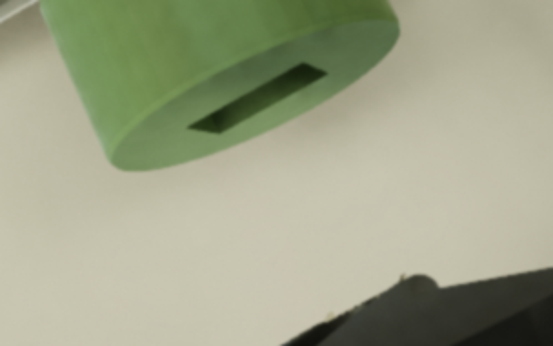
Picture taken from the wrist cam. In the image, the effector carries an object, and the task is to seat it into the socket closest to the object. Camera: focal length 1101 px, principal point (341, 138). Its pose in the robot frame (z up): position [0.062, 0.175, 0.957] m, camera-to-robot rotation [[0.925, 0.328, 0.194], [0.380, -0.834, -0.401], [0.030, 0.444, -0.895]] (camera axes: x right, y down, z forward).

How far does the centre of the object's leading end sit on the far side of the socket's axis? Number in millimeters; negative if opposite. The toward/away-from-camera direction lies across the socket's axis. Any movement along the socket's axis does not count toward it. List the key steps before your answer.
Leading end at (363, 298), socket at (259, 100)
Gap along the axis ≈ 23.8 mm
Pushed straight in, it lands at (262, 87)
Its miss has a component of 9.5 px towards the camera
Scale that way ≈ 2.28 px/mm
Offset = 9.5 / 2.28 = 4.2 mm
Answer: -4.2
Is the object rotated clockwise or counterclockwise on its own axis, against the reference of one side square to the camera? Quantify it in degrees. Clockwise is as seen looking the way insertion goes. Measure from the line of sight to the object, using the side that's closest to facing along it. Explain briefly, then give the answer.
Across its leading end, its midline runs from (324, 318) to (403, 278)
Square to the camera, that would run from (324, 321) to (403, 276)
So it's rolled about 13° counterclockwise
Answer: 13° counterclockwise
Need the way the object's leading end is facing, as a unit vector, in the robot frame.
[-0.74, 0.55, -0.38]
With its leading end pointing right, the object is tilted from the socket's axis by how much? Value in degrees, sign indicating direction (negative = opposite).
-3
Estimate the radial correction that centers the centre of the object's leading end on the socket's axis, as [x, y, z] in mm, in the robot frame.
[0.5, -2.8, -3.2]
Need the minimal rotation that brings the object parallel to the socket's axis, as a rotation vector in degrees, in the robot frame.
[-7, -9, 0]
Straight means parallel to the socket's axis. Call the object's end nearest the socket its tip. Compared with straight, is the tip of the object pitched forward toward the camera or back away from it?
The tip is pitched forward toward the camera.
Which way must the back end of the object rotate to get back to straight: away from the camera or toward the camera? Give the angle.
Toward the camera, 11°
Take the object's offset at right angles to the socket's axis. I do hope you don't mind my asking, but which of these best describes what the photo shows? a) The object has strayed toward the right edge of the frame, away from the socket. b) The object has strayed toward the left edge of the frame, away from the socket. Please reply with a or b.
a
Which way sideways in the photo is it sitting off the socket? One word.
right
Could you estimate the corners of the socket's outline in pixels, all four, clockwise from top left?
(184, 128), (303, 62), (329, 73), (219, 134)
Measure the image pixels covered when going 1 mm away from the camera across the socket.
2.2
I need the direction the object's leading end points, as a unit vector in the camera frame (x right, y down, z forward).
[-0.48, -0.87, -0.02]
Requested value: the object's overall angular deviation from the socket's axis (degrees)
11
